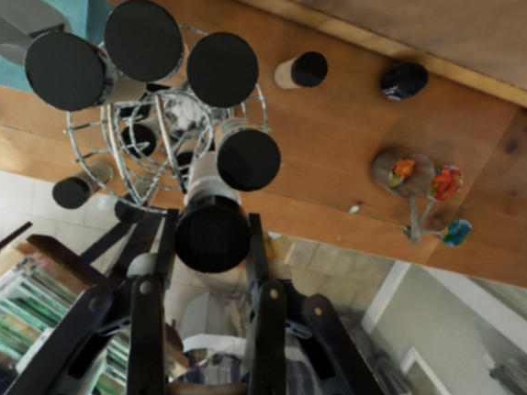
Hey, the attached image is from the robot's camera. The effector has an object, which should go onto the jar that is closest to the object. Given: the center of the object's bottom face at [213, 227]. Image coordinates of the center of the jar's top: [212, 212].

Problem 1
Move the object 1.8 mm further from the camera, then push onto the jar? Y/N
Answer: Yes. It's already straight, so go ahead.
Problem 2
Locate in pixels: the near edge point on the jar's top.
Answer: [212, 185]
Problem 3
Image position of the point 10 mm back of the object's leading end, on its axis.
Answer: [213, 238]
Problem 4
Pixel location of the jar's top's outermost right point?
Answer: [241, 210]
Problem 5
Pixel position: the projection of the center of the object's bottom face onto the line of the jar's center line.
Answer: [213, 230]
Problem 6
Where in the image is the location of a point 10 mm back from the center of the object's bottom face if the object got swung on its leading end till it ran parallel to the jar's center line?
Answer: [213, 238]
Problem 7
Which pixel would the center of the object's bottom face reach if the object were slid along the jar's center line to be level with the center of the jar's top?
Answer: [212, 209]
